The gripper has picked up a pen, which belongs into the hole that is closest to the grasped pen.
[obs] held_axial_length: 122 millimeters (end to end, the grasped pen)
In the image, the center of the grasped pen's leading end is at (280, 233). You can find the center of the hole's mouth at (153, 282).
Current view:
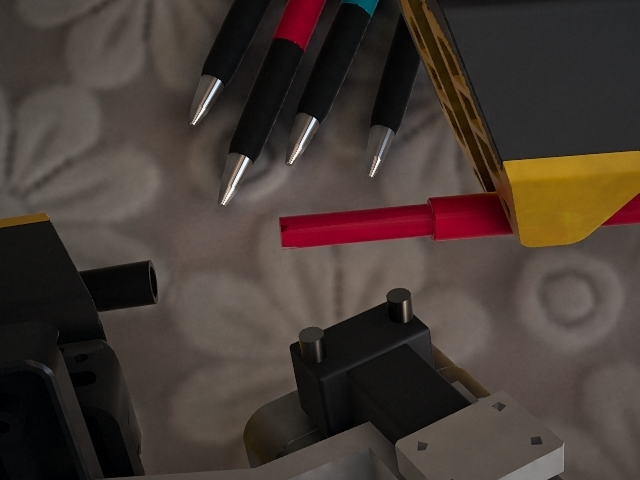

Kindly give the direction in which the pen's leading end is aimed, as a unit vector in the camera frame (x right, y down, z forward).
[-0.99, 0.09, -0.08]
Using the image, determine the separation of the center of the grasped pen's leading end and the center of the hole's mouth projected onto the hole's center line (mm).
30
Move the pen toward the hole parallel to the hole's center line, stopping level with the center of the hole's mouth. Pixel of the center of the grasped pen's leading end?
(149, 253)
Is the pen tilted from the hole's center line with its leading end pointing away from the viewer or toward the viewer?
toward
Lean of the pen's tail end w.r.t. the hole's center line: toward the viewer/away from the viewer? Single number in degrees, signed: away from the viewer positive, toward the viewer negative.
4.9
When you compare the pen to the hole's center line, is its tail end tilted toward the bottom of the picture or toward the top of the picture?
down
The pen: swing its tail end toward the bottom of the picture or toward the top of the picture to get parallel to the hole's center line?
up
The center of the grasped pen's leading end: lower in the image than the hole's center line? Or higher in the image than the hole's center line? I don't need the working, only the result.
higher
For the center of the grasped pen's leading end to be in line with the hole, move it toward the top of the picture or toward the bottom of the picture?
down
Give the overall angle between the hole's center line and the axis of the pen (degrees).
6.1
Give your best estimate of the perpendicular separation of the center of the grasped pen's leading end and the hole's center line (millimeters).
7
